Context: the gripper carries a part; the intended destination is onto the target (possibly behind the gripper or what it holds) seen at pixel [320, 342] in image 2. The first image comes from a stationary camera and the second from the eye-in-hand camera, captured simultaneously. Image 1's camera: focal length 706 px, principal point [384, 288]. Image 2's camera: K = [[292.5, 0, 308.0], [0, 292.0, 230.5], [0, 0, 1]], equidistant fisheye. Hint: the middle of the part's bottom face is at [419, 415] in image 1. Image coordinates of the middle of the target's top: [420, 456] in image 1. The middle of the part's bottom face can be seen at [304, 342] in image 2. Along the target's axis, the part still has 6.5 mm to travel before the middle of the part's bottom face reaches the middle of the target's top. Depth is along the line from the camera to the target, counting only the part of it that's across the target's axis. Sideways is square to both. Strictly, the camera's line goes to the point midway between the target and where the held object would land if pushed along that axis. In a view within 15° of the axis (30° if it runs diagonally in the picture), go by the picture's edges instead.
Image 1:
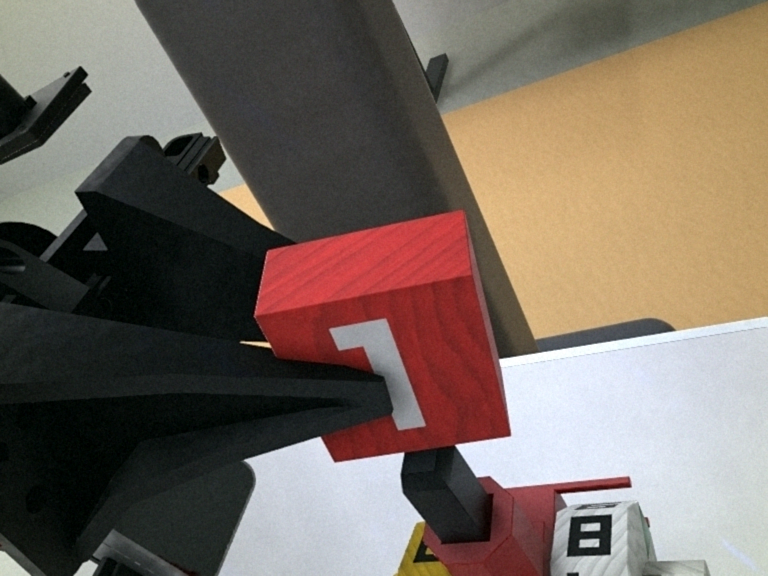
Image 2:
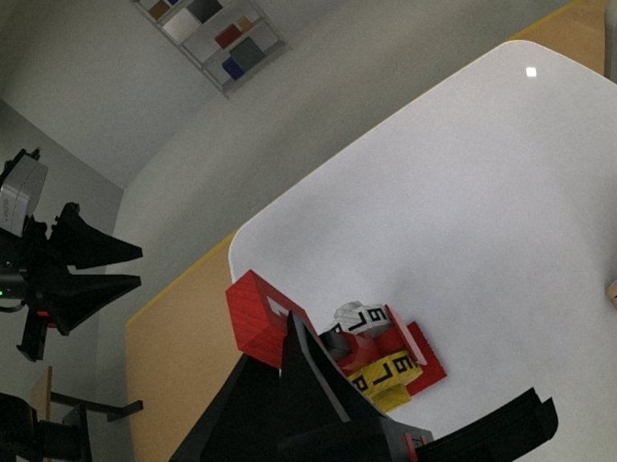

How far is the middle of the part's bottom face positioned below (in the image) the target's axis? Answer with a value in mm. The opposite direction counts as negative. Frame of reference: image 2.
3.1

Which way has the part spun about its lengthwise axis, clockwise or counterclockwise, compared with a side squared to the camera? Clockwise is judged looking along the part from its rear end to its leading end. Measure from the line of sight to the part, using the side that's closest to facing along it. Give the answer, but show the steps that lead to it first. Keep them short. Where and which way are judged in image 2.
Across its leading end, its midline runs from [291, 352] to [316, 332]
Square to the camera, that would run from [295, 356] to [312, 328]
So it's rolled about 27° clockwise
=> Clockwise

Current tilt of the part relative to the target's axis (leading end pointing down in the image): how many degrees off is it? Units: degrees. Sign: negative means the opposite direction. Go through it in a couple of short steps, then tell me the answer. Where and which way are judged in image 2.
Leading end at [304, 342]
30 mm back along its center line: [269, 321]
If it were straight, that would be at [271, 332]
The difference has a component of 9.4 px up in the image
At about 2.0 px/mm, that's 9.4 / 2.0 = 4.7 mm
Its rear end leans asin(4.7 / 30) = 9° that way, so its leading end points down in the image
=> 9

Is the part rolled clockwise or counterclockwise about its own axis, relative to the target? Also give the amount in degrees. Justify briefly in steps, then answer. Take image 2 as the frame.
Across its leading end, its midline runs from [291, 352] to [316, 332]
Matched to the target, that would run from [290, 348] to [318, 336]
So it's rolled about 15° counterclockwise
=> Counterclockwise, 15°

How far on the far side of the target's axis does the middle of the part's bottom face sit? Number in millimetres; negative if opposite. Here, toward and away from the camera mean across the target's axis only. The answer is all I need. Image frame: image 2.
6.0

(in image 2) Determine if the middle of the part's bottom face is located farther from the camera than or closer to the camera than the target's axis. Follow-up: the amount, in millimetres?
Farther, 6.0 mm

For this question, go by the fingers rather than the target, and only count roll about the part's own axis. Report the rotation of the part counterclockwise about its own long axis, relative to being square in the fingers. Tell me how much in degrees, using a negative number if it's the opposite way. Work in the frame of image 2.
13

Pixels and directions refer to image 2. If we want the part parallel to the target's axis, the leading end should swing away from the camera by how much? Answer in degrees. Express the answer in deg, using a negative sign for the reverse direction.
7
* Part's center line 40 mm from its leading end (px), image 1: [373, 291]
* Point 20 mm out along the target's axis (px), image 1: [381, 404]
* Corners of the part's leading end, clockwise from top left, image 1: [338, 397], [501, 370], [511, 437], [334, 463]
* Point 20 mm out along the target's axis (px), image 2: [301, 335]
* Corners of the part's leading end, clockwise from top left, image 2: [281, 328], [304, 309], [331, 359], [303, 379]
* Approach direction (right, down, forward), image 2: [0.52, 0.46, 0.72]
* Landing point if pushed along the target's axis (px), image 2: [310, 344]
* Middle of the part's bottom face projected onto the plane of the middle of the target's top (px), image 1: [431, 432]
